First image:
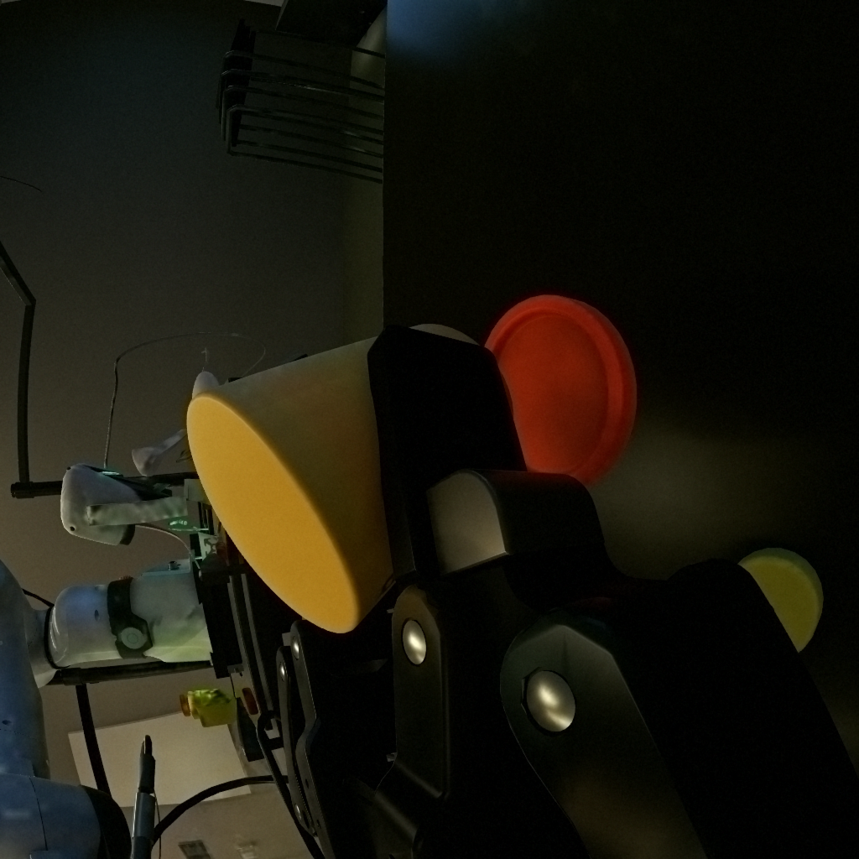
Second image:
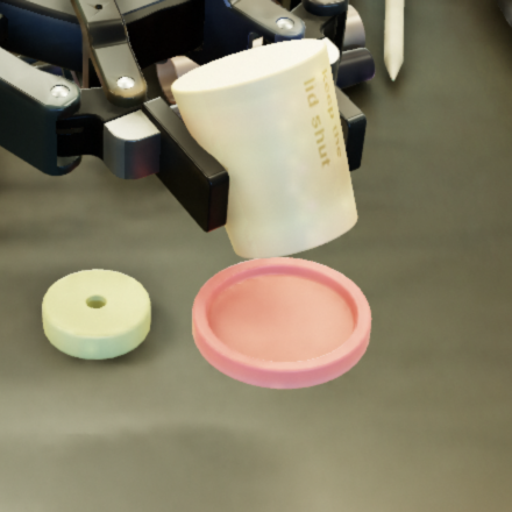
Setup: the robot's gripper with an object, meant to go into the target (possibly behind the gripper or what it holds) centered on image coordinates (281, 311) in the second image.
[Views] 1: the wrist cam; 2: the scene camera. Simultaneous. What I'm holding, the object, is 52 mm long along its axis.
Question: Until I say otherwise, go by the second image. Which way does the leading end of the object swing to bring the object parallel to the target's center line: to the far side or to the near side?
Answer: far side

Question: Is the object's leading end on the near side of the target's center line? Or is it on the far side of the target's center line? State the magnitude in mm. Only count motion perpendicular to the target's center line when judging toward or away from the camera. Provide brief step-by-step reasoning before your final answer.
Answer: The second image: leading end at (296, 234), target at (281, 311)
The first image: leading end at (443, 401), target at (536, 394)
Let g be the gap along the axis, d the offset away from the second image's camera, and s the offset to the right in the second image
s ≈ 3.1 mm
In the second image it looks 22.6 mm out along the axis: 0.77 g + 0.64 d = 22.6
In the first image it looks 1.3 mm across the axis (down is positive): 1.0 d - 0.1 s = 1.3
Solving: g = 28.0 mm, d = 1.6 mm
=> far side, 1.6 mm

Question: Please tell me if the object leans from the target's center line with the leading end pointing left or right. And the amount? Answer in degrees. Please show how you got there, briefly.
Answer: Leading end at (296, 234)
50 mm back along its center line: (250, 72)
If it were straight, that would be at (303, 90)
The difference has a component of 55.2 px left
At about 3.56 px/mm, that's 55.2 / 3.56 = 15.5 mm
Its rear end leans asin(15.5 / 50) = 18° that way, so its leading end points right
=> right, 18 degrees
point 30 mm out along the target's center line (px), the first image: (444, 395)
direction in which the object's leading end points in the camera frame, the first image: [0.60, -0.42, 0.68]
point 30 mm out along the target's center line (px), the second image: (285, 232)
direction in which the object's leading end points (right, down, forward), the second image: [0.27, 0.91, 0.32]
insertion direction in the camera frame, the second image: [-0.03, 0.76, 0.65]
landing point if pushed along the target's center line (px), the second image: (292, 308)
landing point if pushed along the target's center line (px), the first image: (528, 399)

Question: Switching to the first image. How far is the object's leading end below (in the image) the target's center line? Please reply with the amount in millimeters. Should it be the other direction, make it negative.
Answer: 1.3

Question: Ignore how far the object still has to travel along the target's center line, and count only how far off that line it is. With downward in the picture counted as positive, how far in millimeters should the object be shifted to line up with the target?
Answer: -1.3 mm
